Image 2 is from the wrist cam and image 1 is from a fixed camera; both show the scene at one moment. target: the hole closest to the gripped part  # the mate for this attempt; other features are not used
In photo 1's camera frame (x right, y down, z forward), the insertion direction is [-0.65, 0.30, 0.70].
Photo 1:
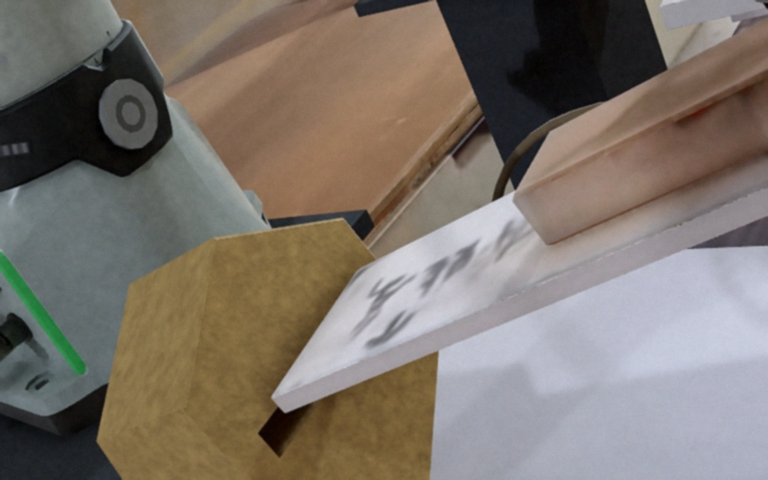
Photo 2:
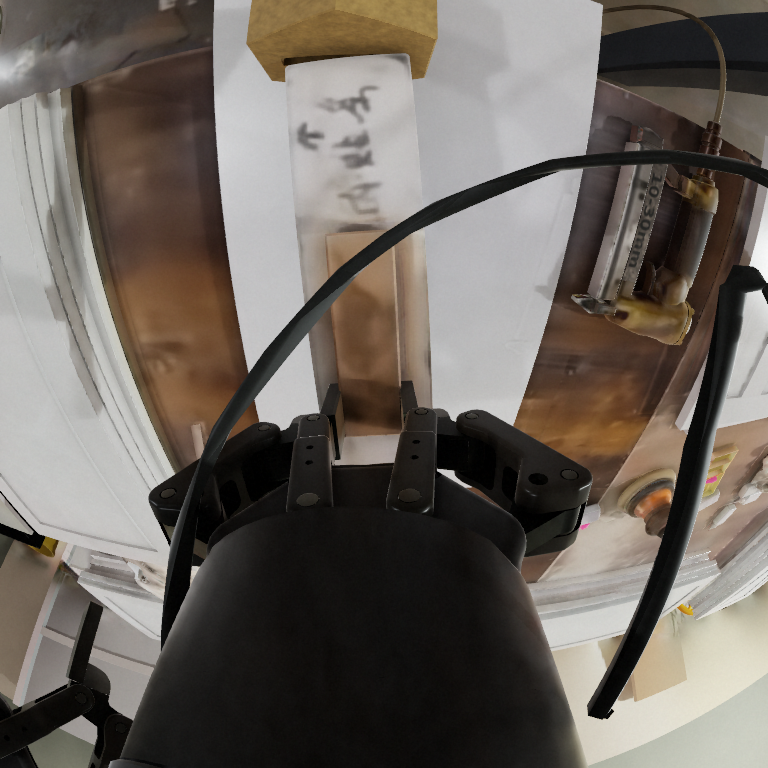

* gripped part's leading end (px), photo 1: (321, 337)
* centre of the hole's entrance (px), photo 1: (326, 368)
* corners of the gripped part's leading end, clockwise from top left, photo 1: (357, 269), (368, 283), (280, 414), (267, 399)
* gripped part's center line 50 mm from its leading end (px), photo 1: (450, 279)
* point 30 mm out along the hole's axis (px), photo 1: (395, 342)
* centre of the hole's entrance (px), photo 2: (343, 58)
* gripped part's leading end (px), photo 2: (347, 58)
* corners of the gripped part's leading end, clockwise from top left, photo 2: (285, 64), (408, 53), (408, 57), (287, 69)
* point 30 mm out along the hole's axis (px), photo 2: (341, 109)
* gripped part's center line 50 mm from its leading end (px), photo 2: (353, 151)
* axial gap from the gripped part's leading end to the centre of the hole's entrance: 5 mm
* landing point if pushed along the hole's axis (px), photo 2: (347, 51)
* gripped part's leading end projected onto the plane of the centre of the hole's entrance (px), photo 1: (311, 341)
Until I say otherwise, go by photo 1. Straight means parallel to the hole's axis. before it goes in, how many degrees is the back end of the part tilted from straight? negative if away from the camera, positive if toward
-4.3°
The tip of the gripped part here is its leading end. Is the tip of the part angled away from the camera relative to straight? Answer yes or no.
no
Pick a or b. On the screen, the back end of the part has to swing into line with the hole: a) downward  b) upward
a
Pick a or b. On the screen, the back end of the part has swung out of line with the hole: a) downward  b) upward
b
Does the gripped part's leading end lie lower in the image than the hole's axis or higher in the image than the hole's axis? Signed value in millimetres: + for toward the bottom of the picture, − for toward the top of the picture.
-9
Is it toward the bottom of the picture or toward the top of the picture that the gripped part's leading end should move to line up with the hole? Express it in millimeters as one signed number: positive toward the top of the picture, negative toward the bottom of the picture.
-9
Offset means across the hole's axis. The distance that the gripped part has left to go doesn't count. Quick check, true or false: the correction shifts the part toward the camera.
False
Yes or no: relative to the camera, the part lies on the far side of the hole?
No
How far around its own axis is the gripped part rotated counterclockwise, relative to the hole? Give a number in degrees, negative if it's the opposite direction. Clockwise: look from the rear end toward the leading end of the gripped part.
1.0
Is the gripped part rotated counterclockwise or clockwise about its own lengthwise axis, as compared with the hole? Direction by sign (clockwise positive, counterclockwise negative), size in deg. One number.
-1.0
